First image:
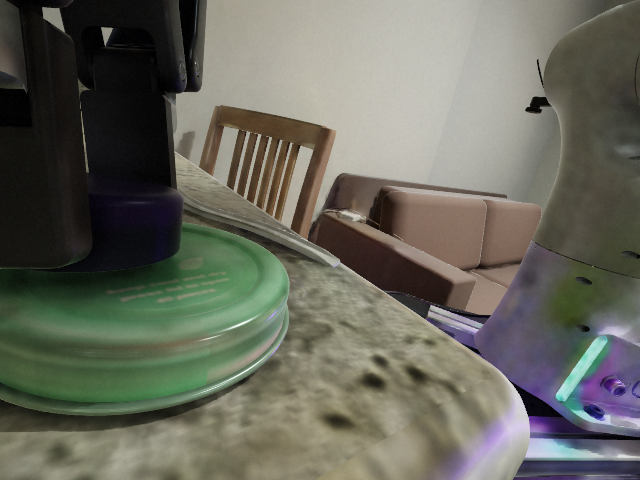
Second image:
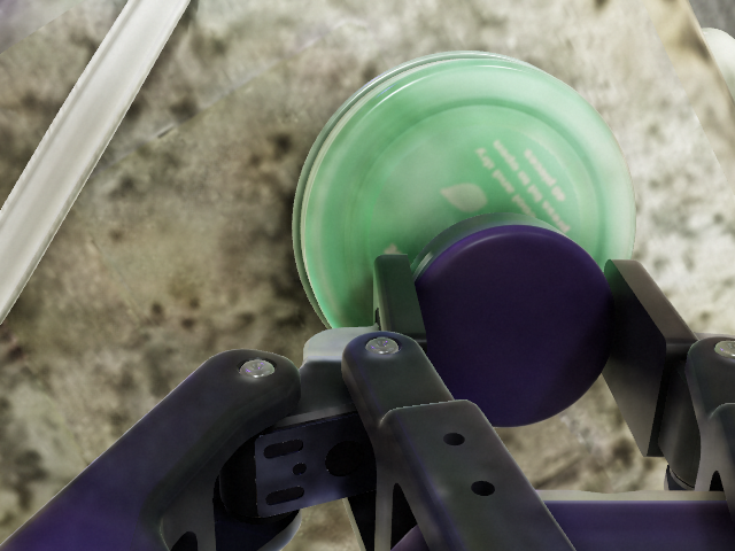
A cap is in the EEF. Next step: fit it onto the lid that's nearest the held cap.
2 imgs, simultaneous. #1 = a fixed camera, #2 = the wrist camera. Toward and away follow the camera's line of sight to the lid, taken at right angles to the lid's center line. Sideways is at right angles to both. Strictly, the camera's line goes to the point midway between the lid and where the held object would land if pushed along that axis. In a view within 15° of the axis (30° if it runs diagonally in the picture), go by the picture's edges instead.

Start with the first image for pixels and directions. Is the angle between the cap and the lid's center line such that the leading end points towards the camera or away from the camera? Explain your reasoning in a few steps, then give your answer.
If it were straight, the cap would be seen about 68° from end-on
It's seen about 74° from end-on
Its back end leans 74 - 68 = 6° away from the camera, so its leading end points towards the camera
So: towards

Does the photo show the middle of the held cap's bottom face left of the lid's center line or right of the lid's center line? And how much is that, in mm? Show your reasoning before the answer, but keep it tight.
Leading end at [88, 244], lid at [157, 260]
Gap along the axis ≈ 3.3 mm
Pushed straight on, it lands at [89, 256]
Its miss has a component of 67.9 px left
Scale that way ≈ 4.68 px/mm
Offset = 67.9 / 4.68 = 14.5 mm
So: left, 14.5 mm
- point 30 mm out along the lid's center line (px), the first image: [163, 141]
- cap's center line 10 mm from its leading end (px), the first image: [89, 202]
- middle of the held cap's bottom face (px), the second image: [496, 308]
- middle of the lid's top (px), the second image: [477, 236]
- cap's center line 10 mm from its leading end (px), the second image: [507, 324]
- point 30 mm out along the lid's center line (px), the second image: [528, 270]
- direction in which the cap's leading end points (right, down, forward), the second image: [-0.06, -0.26, 0.96]
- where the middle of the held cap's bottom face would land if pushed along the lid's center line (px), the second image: [491, 304]
